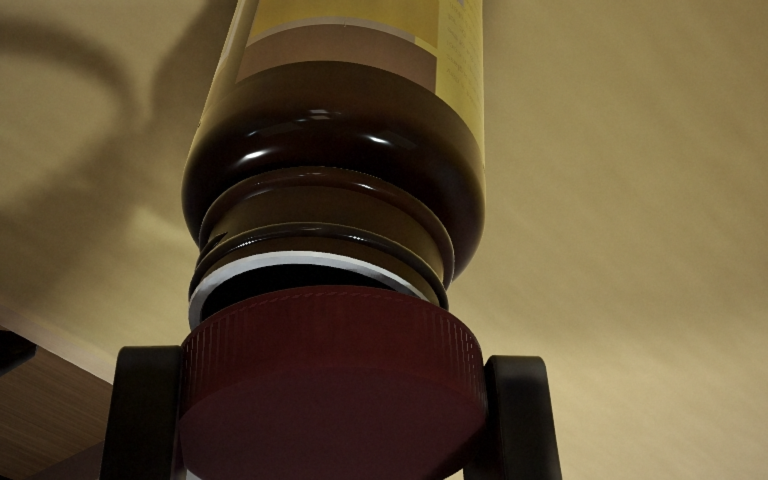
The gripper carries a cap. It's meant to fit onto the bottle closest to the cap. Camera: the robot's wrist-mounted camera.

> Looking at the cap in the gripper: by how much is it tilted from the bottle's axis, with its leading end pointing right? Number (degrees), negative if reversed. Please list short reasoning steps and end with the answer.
Leading end at (330, 372)
10 mm back along its center line: (331, 441)
If it were straight, that would be at (321, 440)
The difference has a component of 10.1 px right
At about 7.83 px/mm, that's 10.1 / 7.83 = 1.3 mm
Its rear end leans asin(1.3 / 10) = 7° that way, so its leading end points left
So: -7

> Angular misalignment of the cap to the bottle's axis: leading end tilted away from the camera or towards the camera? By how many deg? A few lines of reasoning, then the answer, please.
If it were straight, the cap would be seen about 59° from end-on
It's seen about 60° from end-on
Its rear end leans 60 - 59 = 1° away from the camera, so its leading end points towards the camera
So: towards, 1 degree

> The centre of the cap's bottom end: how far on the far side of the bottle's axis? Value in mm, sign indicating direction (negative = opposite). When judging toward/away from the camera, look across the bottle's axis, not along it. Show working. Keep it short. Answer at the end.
Leading end at (330, 372), bottle at (315, 337)
Gap along the axis ≈ 4.3 mm
Pushed straight on, it lands at (333, 346)
Its miss has a component of 6.6 px away from the camera
Scale that way ≈ 4.02 px/mm
Offset = 6.6 / 4.02 = 1.6 mm
So: +1.6

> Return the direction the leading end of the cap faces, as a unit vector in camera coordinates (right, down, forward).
[-0.06, -0.78, 0.62]
